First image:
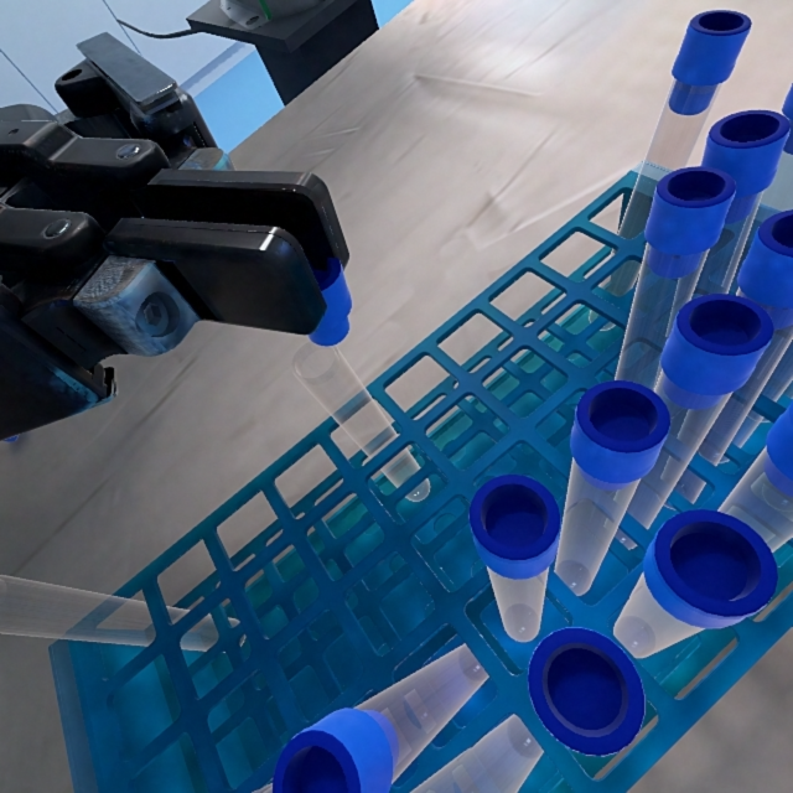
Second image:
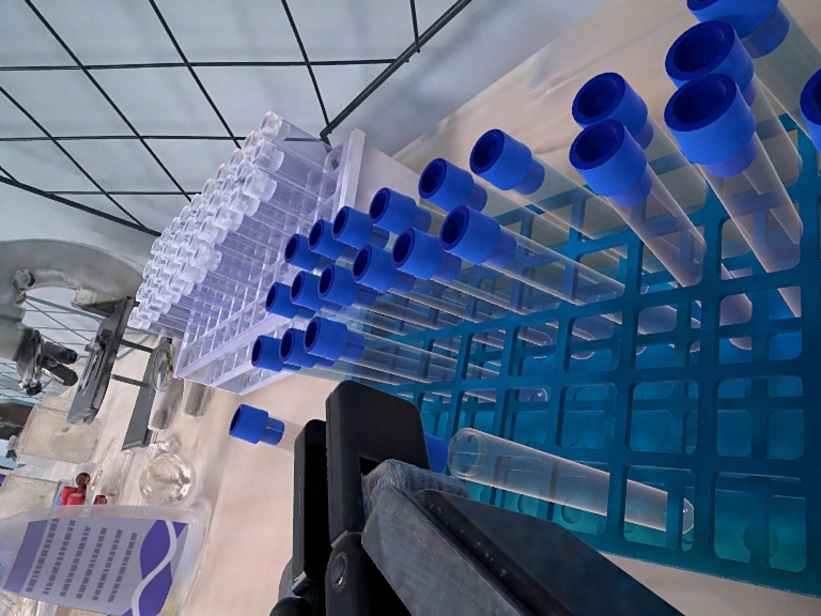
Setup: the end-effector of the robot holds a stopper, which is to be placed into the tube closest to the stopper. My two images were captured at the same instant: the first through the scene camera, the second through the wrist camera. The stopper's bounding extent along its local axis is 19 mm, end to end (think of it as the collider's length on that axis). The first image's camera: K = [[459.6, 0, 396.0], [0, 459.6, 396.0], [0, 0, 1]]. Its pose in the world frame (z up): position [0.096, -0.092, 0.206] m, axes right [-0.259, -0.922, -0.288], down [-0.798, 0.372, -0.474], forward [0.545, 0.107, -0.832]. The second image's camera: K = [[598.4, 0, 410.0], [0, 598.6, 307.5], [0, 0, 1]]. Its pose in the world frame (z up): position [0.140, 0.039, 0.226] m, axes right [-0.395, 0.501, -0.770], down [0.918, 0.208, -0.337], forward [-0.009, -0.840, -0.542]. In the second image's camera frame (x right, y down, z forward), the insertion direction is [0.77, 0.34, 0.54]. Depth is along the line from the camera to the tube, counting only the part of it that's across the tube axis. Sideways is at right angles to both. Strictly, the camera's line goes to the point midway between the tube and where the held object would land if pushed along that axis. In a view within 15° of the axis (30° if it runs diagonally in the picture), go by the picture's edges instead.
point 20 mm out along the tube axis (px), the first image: [269, 304]
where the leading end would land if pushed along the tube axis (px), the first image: [332, 335]
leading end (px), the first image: [329, 331]
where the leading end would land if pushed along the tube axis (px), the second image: [442, 461]
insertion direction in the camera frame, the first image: [0.29, 0.47, 0.83]
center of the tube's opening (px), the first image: [314, 359]
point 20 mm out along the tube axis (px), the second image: [397, 433]
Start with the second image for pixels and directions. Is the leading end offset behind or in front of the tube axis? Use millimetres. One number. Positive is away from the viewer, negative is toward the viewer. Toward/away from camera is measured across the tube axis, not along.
6.5
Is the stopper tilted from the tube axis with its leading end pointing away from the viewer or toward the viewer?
toward
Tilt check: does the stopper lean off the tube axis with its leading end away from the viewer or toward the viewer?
toward
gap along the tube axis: 1.7 mm
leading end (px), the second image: [437, 460]
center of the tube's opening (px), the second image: [463, 452]
